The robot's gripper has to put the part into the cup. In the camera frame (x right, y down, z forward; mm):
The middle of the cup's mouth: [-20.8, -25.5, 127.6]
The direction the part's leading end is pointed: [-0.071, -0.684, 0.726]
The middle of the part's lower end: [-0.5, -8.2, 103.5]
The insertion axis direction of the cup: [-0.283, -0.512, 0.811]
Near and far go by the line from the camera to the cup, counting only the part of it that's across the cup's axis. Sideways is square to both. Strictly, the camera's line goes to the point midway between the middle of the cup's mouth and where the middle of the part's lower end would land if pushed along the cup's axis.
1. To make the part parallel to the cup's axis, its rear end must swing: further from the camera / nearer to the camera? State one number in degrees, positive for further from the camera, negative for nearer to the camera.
-6
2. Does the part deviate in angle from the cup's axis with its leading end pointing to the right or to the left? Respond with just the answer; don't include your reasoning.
right
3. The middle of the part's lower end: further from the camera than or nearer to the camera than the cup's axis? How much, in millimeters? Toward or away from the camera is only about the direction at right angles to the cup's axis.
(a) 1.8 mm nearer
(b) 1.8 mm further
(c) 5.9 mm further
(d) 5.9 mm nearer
c
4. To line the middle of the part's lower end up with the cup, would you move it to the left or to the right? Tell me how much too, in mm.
left, 9.6 mm
